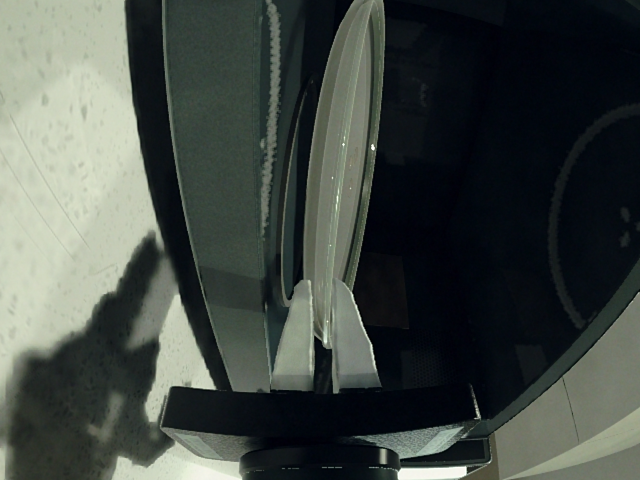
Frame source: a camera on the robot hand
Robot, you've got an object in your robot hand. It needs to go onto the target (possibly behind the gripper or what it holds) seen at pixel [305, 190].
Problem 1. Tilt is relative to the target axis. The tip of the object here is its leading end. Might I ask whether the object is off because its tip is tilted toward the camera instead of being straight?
No
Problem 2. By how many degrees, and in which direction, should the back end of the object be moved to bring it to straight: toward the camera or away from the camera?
7°, away from the camera
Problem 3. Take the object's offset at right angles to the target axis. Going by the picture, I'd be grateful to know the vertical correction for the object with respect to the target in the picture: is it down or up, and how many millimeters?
Down, 21.6 mm
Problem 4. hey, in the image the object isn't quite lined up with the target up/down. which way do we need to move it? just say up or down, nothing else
down
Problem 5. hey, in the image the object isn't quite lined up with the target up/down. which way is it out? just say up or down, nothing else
up
